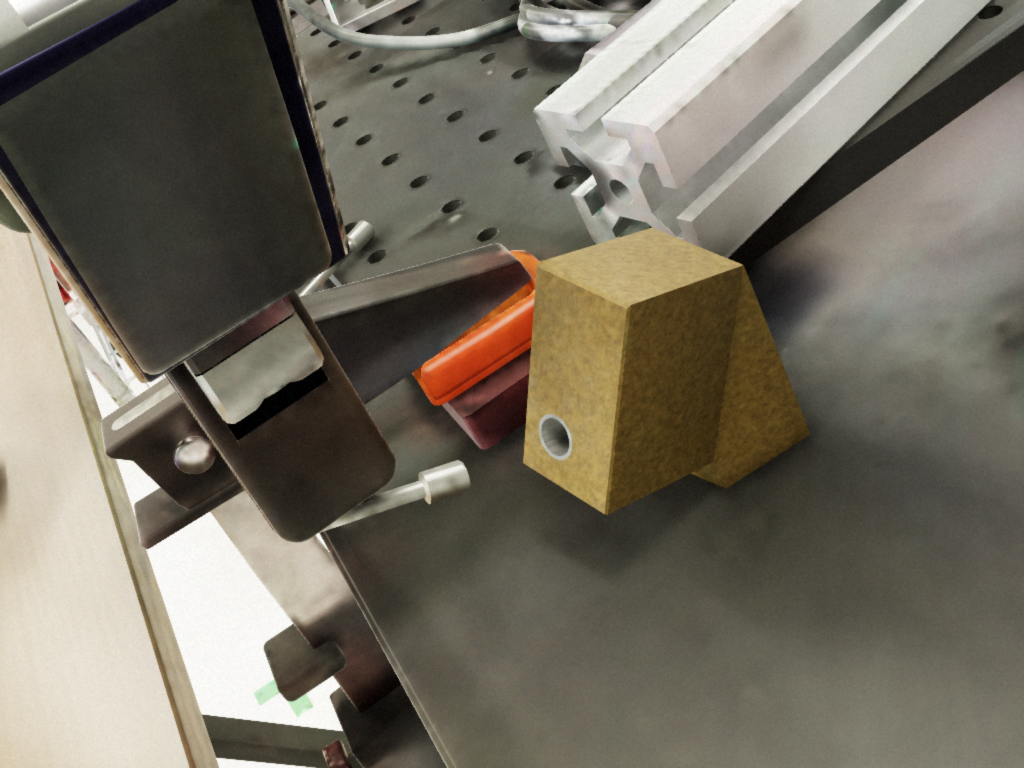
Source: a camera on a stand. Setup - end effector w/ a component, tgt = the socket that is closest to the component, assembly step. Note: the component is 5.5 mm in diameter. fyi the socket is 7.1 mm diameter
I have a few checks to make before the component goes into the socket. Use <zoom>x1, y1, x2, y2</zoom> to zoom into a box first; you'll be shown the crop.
<zoom>280, 230, 640, 590</zoom>
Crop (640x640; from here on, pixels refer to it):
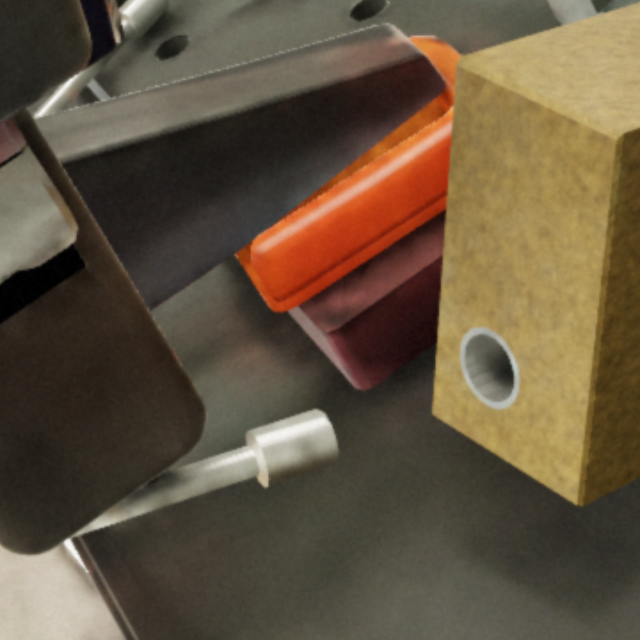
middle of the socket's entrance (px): (489, 368)
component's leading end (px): (327, 436)
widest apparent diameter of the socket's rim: 71 px
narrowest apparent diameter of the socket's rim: 44 px
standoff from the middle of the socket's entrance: 21 mm
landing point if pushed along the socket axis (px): (486, 368)
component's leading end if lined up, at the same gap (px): (330, 435)

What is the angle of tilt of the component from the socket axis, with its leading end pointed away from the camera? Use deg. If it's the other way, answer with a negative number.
-18

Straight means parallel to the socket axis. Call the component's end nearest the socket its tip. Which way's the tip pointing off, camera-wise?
Toward the camera.

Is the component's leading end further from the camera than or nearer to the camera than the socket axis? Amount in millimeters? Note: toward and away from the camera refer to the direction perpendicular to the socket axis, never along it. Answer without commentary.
0 mm
